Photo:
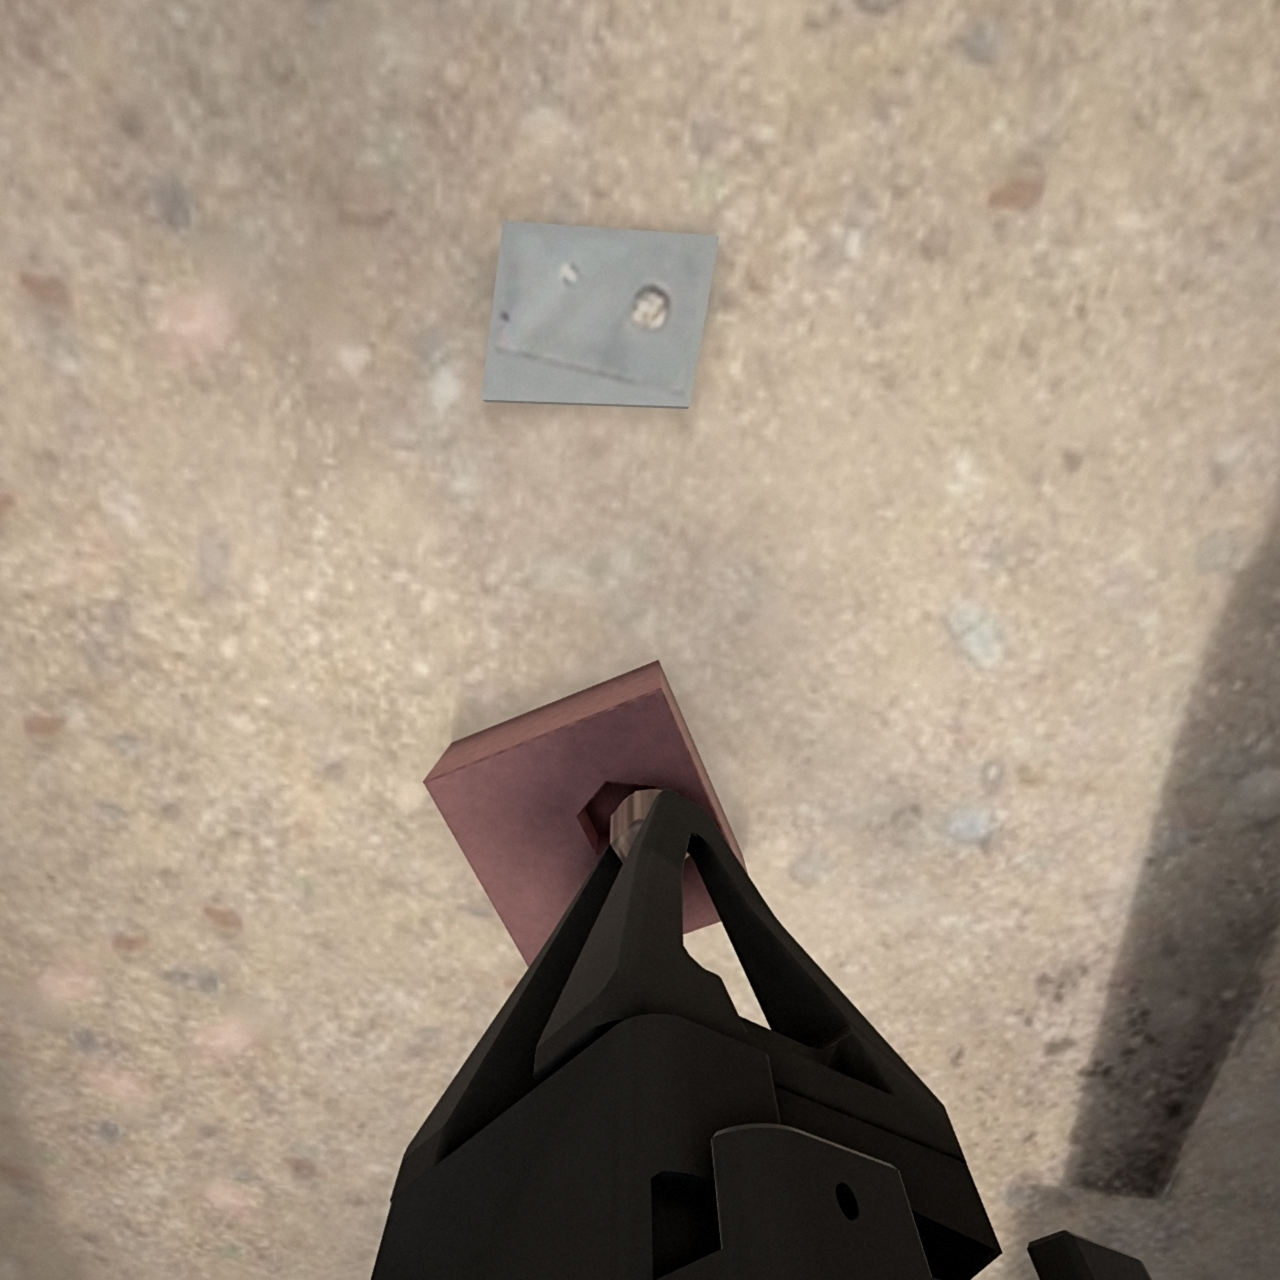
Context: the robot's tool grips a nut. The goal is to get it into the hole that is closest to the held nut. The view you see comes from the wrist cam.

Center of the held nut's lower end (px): (651, 814)
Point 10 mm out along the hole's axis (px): (623, 841)
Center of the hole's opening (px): (624, 820)
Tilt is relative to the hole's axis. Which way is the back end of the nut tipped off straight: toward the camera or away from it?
The back end is tipped away from the camera.
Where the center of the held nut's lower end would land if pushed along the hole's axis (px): (651, 807)
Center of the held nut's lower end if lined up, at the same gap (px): (624, 828)
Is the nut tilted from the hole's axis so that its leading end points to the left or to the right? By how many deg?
Left, 2 degrees
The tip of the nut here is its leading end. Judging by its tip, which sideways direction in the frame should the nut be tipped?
Right
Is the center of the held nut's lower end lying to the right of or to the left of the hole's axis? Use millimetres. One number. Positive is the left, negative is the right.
-7.3
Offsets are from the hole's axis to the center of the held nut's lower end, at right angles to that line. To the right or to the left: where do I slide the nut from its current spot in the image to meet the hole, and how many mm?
To the left, 7.3 mm
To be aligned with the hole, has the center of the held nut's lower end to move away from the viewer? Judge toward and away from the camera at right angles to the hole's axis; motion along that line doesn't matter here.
Yes
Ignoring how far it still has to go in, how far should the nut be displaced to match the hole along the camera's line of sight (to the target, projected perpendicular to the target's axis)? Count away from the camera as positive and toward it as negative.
+4.5 mm
